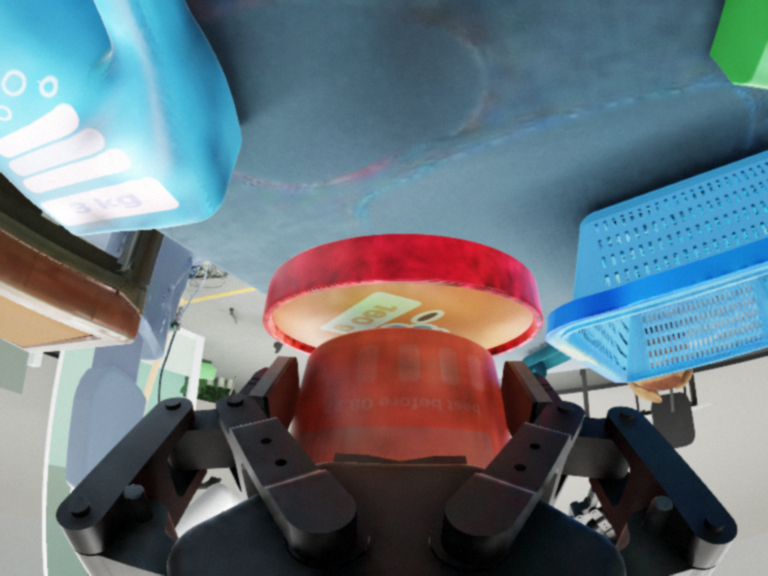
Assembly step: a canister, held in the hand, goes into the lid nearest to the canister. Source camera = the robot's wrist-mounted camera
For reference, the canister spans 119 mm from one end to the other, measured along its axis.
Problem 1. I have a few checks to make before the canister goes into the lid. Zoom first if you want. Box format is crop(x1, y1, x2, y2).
crop(160, 136, 600, 576)
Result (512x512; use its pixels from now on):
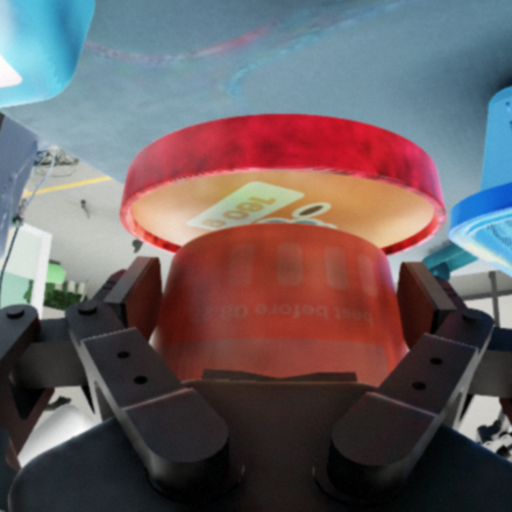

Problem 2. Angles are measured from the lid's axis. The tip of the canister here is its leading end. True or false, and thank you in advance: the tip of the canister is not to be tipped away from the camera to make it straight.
True

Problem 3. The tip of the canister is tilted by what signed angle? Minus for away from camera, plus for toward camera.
-11°

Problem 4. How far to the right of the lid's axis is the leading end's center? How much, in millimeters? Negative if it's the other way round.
-1

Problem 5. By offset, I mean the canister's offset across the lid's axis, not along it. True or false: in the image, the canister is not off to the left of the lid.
False

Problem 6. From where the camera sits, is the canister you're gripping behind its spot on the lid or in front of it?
Behind

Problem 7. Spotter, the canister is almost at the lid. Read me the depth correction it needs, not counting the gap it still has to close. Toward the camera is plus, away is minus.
+16 mm

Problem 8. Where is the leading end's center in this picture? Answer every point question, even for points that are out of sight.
[280, 273]

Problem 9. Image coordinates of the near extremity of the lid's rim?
[283, 171]

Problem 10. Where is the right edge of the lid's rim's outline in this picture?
[431, 234]

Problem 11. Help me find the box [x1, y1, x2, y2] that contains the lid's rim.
[127, 171, 435, 268]

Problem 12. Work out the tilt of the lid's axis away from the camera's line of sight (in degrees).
74

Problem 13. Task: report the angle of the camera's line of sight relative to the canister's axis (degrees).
67

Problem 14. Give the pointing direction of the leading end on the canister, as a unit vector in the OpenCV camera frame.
[0.03, -0.82, 0.57]

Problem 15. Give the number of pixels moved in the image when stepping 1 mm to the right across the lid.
2.8

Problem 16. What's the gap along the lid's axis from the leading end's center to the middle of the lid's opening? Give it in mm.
11 mm

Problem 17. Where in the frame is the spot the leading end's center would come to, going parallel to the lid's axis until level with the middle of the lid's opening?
[280, 246]
